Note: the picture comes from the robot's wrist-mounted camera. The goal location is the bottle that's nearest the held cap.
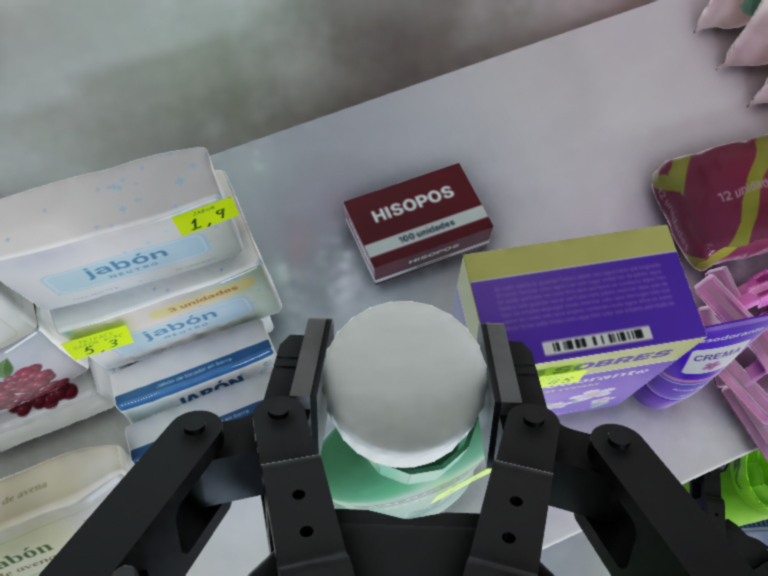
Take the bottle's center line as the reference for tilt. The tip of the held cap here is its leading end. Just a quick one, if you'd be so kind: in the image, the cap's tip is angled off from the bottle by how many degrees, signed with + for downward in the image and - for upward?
-4°

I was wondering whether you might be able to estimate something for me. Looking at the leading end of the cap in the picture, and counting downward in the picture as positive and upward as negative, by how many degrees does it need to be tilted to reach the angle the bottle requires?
+4°

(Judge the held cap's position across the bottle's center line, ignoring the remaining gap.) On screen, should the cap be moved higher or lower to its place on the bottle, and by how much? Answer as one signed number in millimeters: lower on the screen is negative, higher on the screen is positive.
-3 mm

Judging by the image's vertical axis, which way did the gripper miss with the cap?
Up

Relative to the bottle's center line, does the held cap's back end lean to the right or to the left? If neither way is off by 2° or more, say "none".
none

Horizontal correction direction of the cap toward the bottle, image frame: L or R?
R

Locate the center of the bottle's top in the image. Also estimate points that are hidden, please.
(415, 411)

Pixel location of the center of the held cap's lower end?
(402, 396)

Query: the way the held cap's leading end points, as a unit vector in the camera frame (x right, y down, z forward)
[-0.01, 0.29, 0.96]

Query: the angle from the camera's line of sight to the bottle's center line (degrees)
12°

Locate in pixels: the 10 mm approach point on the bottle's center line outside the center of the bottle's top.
(417, 404)

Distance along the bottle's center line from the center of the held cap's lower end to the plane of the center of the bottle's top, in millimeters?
Unclear from nearly end-on: about 2 to 25 mm. A side view would help.

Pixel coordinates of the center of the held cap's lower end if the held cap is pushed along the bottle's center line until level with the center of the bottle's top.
(401, 400)

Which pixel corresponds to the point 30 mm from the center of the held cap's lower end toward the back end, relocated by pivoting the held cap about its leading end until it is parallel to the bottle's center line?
(405, 371)
